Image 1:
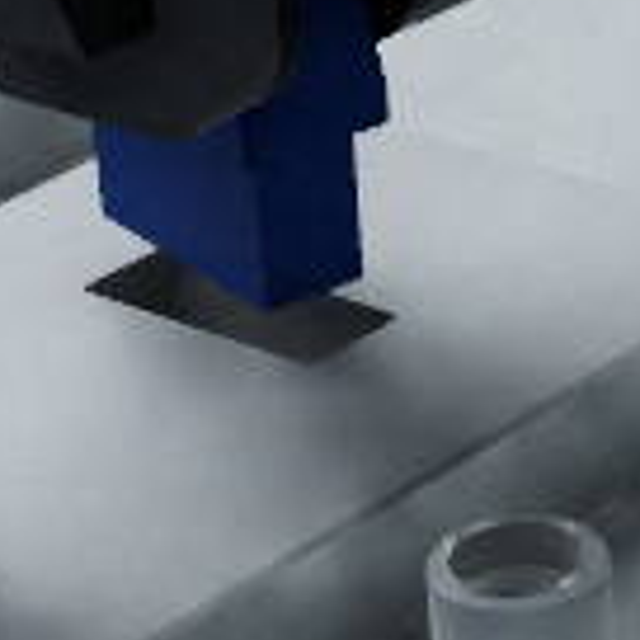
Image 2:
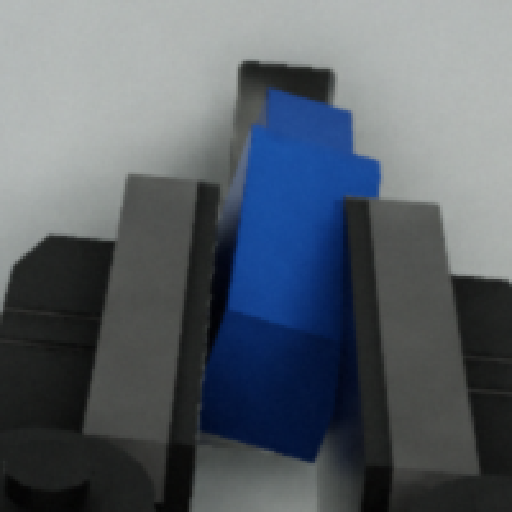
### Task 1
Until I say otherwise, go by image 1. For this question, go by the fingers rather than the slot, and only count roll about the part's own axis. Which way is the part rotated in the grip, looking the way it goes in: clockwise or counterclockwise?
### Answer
clockwise
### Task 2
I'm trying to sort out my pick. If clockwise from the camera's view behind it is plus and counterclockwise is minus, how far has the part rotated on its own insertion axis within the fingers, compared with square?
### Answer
12°
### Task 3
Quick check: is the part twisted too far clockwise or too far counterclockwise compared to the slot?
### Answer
clockwise
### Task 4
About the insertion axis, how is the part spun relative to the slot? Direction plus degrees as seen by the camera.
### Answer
CW 14°
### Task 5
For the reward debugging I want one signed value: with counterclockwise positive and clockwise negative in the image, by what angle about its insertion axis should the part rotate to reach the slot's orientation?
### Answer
14°
